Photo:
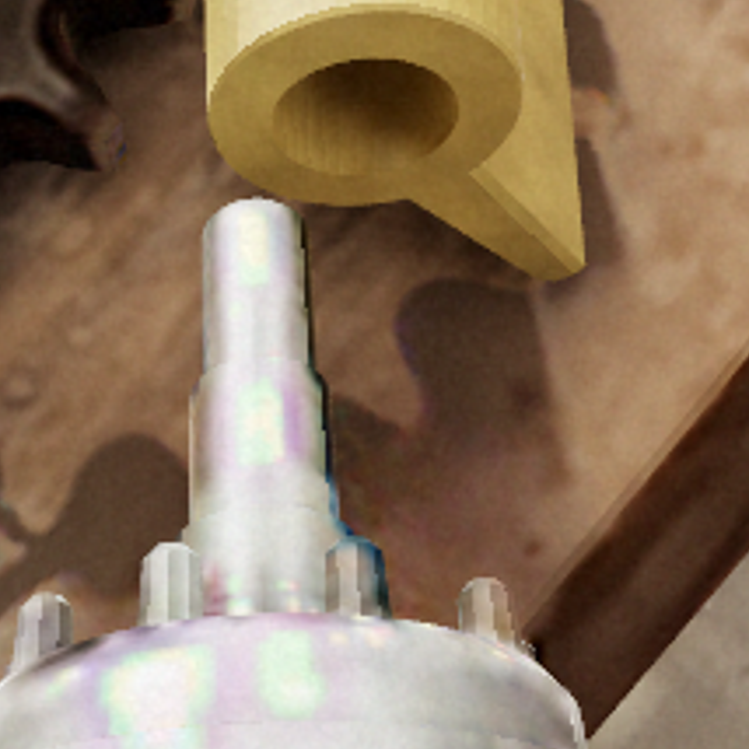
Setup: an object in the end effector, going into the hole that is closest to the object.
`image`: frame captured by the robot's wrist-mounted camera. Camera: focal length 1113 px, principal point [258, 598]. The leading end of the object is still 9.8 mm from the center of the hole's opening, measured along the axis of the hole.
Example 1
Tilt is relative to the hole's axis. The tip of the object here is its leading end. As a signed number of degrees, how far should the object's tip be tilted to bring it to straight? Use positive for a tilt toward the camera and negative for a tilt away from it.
+13.1°
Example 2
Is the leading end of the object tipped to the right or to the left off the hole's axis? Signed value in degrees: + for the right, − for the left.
-1.0
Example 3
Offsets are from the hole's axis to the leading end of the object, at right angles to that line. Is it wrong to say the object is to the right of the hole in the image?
Yes
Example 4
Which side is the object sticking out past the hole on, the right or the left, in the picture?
left
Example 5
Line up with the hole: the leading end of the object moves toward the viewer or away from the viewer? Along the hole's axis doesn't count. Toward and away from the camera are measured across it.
Toward
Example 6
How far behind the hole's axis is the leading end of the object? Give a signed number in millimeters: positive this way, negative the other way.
4
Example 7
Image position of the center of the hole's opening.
[364, 121]
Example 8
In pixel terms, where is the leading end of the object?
[255, 232]
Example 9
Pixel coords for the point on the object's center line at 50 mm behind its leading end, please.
[269, 674]
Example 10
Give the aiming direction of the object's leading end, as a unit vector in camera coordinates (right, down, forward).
[-0.03, -0.91, 0.42]
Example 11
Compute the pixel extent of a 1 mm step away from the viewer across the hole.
6.0
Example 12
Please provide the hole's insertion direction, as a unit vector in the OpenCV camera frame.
[-0.02, -0.98, 0.20]
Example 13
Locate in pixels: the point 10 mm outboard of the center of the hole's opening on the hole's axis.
[368, 208]
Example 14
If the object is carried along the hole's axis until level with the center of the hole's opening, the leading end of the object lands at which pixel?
[253, 149]
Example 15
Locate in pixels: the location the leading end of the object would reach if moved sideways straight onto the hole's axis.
[368, 207]
